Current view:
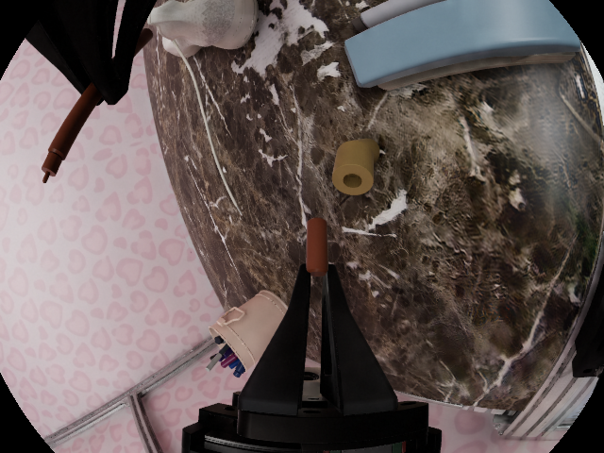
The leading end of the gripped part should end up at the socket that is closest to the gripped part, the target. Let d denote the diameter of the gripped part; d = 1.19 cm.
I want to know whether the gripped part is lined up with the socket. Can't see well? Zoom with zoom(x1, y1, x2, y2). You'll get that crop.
zoom(270, 140, 410, 280)
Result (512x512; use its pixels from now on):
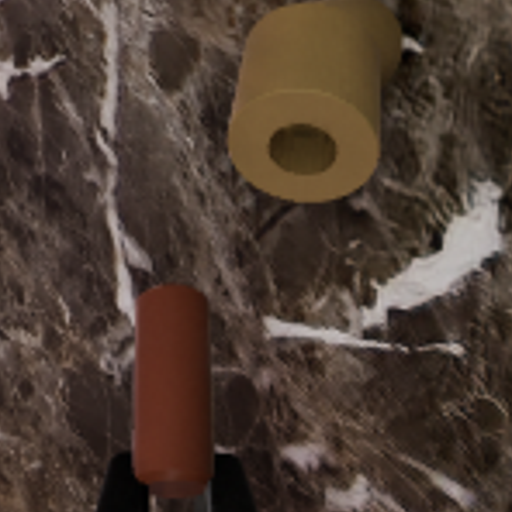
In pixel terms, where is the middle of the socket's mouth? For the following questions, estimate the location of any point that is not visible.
(302, 150)
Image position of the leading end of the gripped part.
(172, 297)
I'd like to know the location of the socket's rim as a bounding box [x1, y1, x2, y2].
[267, 124, 337, 175]
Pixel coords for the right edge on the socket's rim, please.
(337, 156)
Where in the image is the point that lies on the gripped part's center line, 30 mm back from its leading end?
(174, 476)
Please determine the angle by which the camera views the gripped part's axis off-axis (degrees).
61°
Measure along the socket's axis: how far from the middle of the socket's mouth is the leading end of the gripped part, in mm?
35 mm
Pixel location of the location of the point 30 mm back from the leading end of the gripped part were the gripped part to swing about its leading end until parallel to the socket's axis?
(132, 464)
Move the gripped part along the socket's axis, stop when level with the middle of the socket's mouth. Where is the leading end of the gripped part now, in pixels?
(206, 149)
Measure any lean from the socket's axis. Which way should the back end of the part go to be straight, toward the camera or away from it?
Toward the camera, by 6°.
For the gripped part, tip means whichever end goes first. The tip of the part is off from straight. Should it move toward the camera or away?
away
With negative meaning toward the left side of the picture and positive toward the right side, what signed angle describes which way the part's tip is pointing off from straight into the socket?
-12°
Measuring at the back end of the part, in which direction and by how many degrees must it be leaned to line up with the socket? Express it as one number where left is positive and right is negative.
+12°
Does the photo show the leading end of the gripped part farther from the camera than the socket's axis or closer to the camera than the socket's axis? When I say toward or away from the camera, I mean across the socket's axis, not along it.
farther
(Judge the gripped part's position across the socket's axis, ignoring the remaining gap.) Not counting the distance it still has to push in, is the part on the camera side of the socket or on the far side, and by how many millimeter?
On the far side, 4 mm.
